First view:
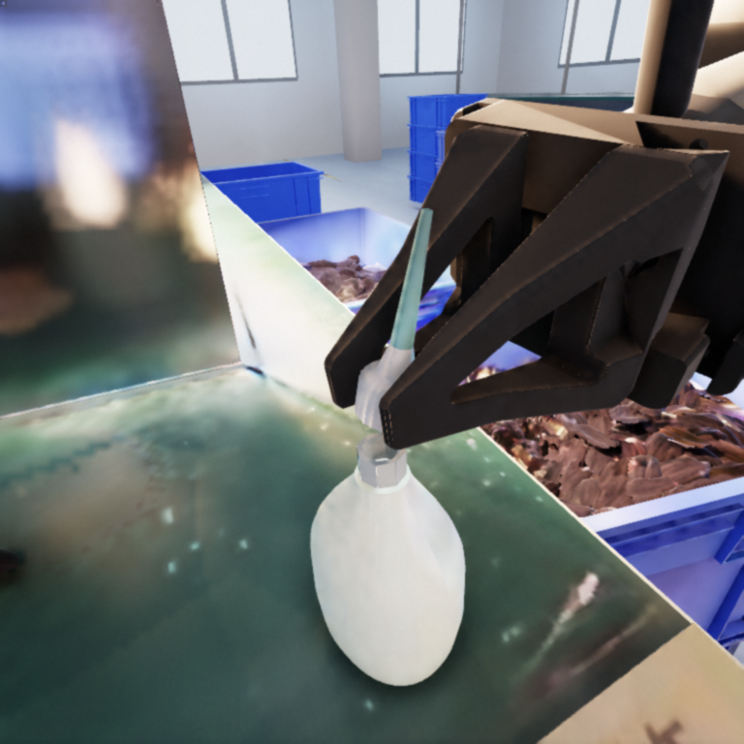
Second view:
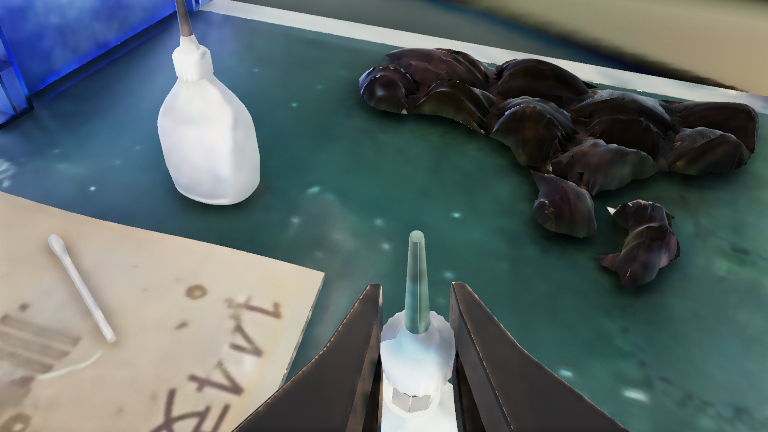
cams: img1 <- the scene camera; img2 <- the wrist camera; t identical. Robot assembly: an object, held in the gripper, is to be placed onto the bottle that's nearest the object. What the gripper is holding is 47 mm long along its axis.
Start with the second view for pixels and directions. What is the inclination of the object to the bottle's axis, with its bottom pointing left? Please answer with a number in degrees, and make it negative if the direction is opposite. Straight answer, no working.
-4
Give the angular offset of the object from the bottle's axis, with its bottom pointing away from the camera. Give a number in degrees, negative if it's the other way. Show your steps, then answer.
Bottom at (417, 360)
30 mm back along its center line: (416, 291)
If it were straight, that would be at (433, 272)
The difference has a component of 20.4 px toward the camera
At about 4.25 px/mm, that's 20.4 / 4.25 = 4.8 mm
Its rear end leans asin(4.8 / 30) = 9° that way, so its bottom points away from the camera
Answer: 9
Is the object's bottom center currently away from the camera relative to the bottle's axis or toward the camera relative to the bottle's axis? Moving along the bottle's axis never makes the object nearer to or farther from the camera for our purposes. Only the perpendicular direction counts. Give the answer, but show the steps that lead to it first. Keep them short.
The second view: bottom at (417, 360), bottle at (414, 373)
The first view: bottom at (388, 413), bottle at (381, 448)
Let g be the gap along the axis, d the offset away from the second view's camera, and s the offset to the right in the second view
s ≈ 0.2 mm
In the second view it looks 2.8 mm out along the axis: 0.51 g + 0.86 d = 2.8
In the first view it looks 8.1 mm out along the axis: 0.75 g - 0.34 d + 0.57 s = 8.1
Solving: g = 9.6 mm, d = -2.4 mm
Answer: toward
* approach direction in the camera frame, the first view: [0.04, 0.85, 0.53]
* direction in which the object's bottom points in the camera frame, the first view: [-0.13, 0.85, 0.51]
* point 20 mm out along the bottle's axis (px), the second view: (423, 324)
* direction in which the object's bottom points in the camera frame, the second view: [0.05, 0.62, 0.78]
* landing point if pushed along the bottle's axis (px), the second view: (413, 382)
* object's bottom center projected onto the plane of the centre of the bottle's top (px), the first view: (389, 443)
